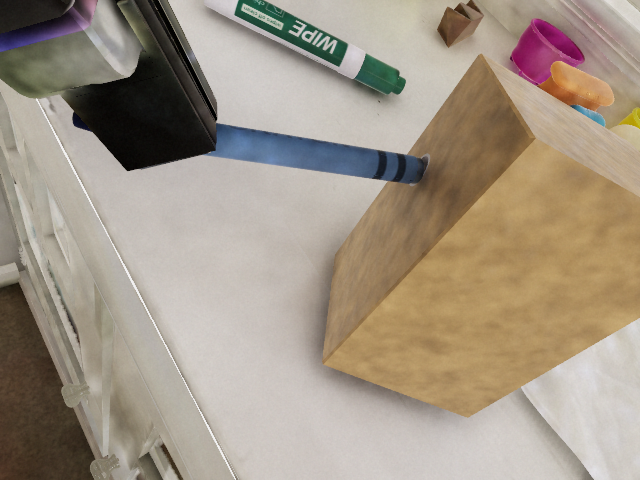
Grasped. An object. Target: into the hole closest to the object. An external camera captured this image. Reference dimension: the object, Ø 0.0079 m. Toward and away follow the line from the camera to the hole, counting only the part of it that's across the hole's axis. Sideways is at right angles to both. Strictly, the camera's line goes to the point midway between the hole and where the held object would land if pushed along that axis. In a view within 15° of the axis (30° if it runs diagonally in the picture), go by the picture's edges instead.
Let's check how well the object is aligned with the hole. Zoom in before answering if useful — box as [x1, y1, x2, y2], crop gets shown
[300, 60, 450, 210]
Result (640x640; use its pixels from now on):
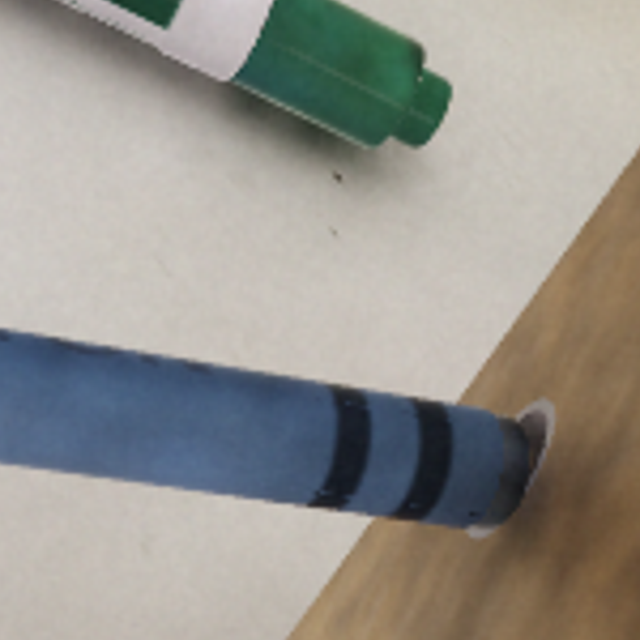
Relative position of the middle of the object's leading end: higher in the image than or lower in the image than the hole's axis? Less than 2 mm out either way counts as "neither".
neither
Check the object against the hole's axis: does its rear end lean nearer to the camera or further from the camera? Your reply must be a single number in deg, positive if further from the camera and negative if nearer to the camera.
-12
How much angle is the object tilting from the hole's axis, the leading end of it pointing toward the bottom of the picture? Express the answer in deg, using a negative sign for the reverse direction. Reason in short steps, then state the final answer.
Leading end at x=503, y=473
30 mm back along its center line: x=76, y=408
If it were straight, that would be at x=99, y=268
The difference has a component of 131.4 px toward the bottom of the picture
At about 16.6 px/mm, that's 131.4 / 16.6 = 7.9 mm
Its rear end leans asin(7.9 / 30) = 15° that way, so its leading end points toward the top of the picture
So: -15
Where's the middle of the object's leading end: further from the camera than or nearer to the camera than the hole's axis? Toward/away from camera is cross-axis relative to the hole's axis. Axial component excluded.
nearer
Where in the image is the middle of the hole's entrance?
x=508, y=469
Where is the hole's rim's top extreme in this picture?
x=541, y=410
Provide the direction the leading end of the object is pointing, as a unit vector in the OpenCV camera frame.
[0.94, 0.08, 0.32]
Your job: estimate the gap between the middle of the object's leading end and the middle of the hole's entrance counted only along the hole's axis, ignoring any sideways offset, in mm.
1.7 mm
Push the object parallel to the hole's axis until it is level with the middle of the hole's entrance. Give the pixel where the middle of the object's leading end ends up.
x=525, y=484
